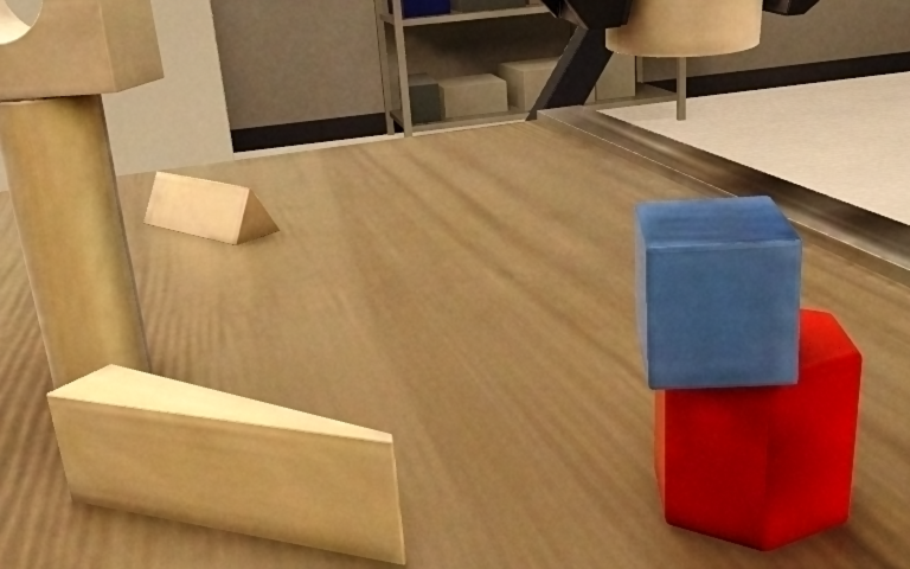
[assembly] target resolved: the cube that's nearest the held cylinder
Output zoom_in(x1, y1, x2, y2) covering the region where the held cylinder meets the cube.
zoom_in(530, 0, 890, 360)
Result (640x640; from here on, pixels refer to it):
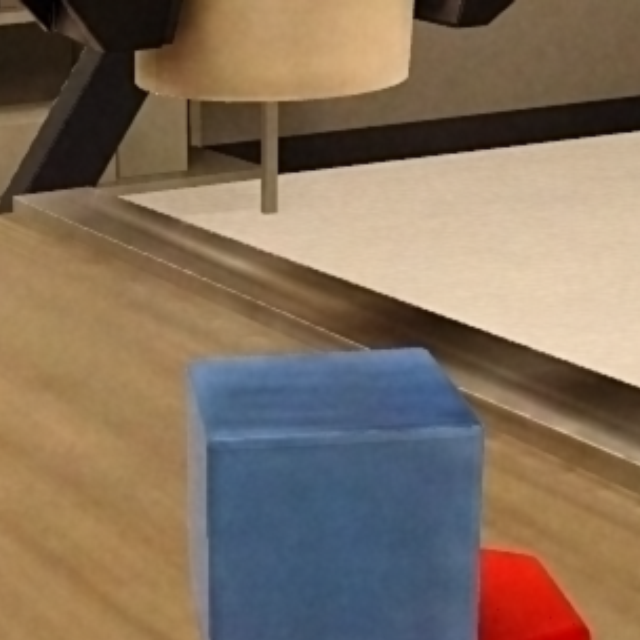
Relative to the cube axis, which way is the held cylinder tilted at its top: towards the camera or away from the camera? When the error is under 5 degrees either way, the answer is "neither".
neither
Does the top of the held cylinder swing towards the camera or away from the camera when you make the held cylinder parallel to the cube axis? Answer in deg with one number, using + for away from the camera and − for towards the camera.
2
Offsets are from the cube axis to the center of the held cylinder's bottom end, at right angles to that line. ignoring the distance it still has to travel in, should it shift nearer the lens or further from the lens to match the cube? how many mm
nearer the lens, 11.4 mm
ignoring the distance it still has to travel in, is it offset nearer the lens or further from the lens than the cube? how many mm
further from the lens, 11.4 mm
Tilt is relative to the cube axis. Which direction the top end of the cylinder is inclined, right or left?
It is inclined to the right.
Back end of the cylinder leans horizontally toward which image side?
Right
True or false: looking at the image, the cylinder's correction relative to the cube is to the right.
True
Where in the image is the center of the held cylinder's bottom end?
(268, 78)
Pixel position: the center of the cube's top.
(325, 387)
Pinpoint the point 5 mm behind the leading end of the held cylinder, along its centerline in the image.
(269, 31)
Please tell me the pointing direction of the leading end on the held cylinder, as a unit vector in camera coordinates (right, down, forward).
[0.06, 0.92, 0.38]
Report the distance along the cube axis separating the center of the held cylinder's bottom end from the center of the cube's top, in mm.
31.7 mm
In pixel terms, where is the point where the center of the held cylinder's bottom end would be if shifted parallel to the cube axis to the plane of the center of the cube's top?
(267, 359)
